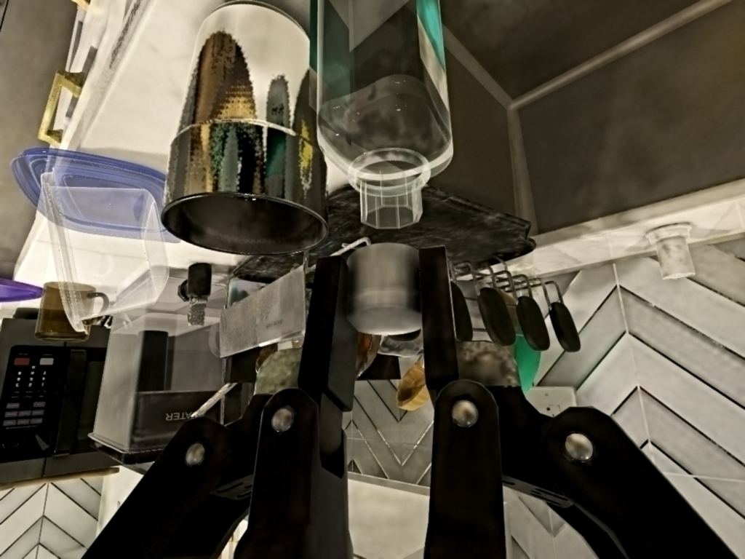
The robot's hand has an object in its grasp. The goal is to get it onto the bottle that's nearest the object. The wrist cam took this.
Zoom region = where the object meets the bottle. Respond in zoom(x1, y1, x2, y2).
zoom(260, 160, 460, 360)
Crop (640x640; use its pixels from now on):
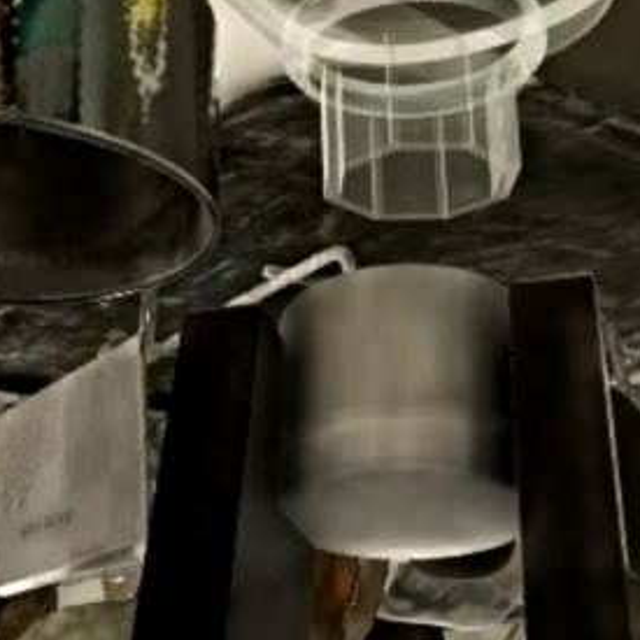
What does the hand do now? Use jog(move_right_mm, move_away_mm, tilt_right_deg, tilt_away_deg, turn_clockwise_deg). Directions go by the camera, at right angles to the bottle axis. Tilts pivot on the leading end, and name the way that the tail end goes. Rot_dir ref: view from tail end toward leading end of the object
jog(2.0, -6.2, 1, 11, 0)
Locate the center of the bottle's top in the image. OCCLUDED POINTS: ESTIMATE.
(420, 184)
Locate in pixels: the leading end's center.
(404, 326)
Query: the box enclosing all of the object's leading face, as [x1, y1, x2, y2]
[279, 261, 530, 381]
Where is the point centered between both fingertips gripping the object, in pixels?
(399, 349)
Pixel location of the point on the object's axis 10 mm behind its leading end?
(406, 426)
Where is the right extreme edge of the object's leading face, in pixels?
(530, 322)
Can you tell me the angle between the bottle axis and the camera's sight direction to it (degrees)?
66
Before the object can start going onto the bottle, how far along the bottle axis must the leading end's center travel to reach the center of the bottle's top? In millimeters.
11.3 mm
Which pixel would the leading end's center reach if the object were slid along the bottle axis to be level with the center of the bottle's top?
(399, 212)
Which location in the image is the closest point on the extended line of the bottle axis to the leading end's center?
(426, 304)
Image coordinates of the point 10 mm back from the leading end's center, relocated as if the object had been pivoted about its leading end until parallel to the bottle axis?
(409, 432)
